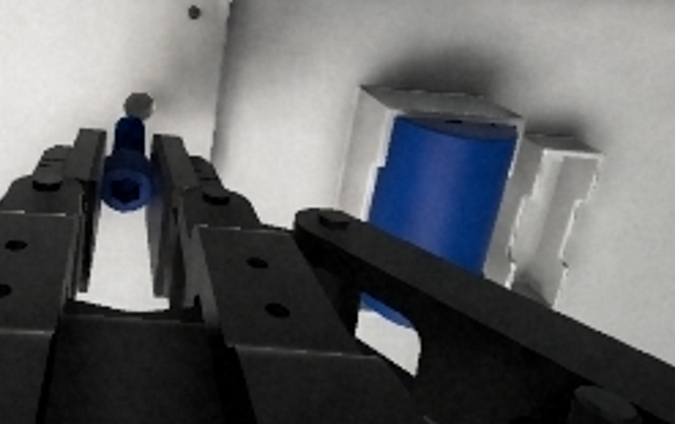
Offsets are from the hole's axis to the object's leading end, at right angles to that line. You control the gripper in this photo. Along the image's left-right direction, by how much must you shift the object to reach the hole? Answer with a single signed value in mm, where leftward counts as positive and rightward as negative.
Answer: -2.6 mm
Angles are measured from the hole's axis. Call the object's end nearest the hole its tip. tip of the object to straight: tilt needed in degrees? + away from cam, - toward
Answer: +11°
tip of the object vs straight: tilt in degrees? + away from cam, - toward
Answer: -11°
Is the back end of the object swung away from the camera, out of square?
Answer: Yes
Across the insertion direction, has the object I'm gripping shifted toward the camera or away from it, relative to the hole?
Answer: It has shifted away from the camera.
